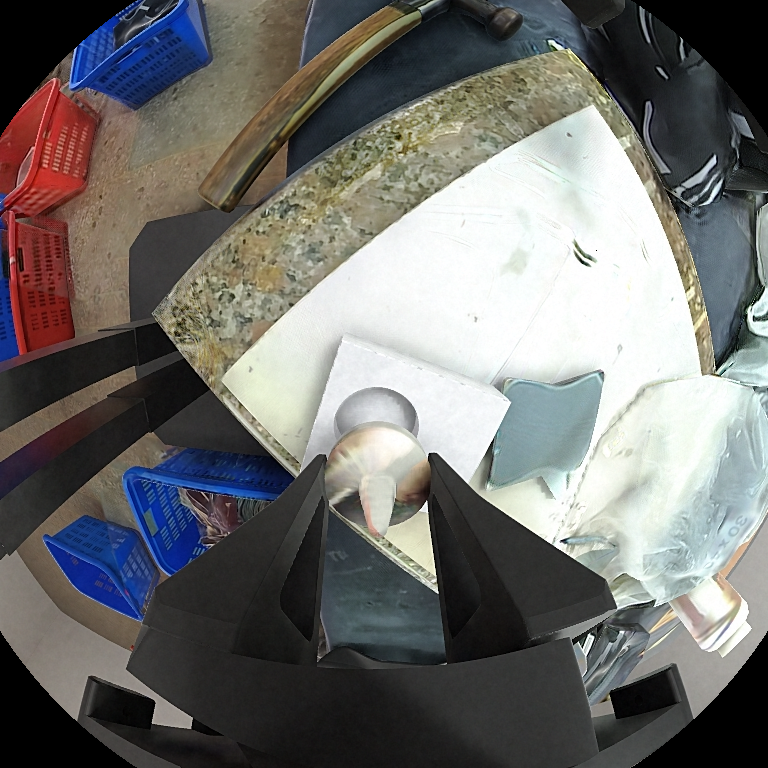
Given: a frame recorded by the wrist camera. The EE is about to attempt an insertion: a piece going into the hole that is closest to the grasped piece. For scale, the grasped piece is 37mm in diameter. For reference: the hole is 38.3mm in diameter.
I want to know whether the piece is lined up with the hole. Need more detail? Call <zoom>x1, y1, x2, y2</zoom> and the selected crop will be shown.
<zoom>260, 300, 550, 590</zoom>
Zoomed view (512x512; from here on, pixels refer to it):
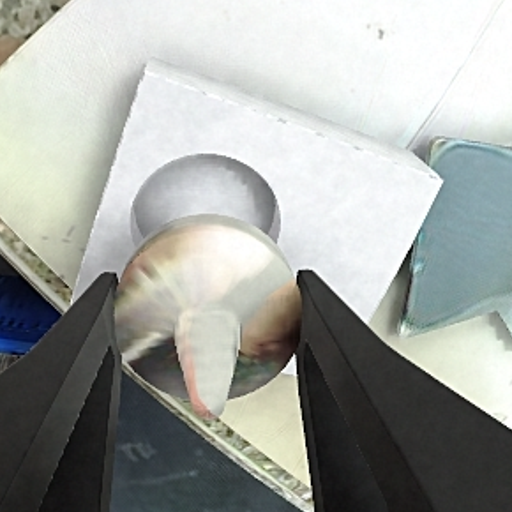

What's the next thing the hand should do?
Swing the piece's tail end 8° farther from the camera, pivoting on its leading end. Move the piece 3.9 mm closer to the camera. Then guide it straight in.

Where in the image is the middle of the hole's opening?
(205, 225)

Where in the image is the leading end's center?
(207, 296)

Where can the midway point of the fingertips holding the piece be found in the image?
(207, 294)

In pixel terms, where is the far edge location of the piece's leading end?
(210, 370)

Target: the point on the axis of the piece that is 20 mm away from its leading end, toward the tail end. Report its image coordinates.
(207, 340)

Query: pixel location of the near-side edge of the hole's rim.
(202, 153)

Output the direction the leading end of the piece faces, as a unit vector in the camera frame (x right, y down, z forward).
[-0.02, -0.15, 0.99]

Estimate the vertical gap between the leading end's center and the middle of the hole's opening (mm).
27.0

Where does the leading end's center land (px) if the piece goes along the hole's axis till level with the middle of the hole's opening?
(205, 239)

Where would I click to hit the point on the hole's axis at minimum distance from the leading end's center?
(207, 280)

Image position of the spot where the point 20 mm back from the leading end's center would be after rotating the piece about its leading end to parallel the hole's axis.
(209, 354)
